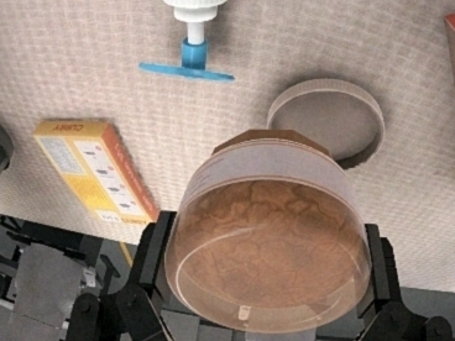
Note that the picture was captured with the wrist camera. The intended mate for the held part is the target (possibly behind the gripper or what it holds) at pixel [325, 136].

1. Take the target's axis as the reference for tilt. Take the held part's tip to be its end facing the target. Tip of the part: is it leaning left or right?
Left.

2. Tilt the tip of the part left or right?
Right

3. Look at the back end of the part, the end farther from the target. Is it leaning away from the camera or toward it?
Toward it

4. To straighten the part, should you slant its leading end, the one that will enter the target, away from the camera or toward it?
toward

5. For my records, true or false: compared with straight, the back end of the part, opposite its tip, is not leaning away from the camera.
True

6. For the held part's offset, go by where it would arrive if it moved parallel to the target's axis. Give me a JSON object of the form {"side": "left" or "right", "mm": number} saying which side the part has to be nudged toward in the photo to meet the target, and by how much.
{"side": "right", "mm": 31.7}

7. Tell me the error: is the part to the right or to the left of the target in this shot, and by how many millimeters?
To the left, 31.7 millimeters

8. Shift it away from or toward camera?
Away

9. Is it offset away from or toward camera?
Toward

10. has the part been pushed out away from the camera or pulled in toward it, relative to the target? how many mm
pulled in toward the camera, 19.1 mm
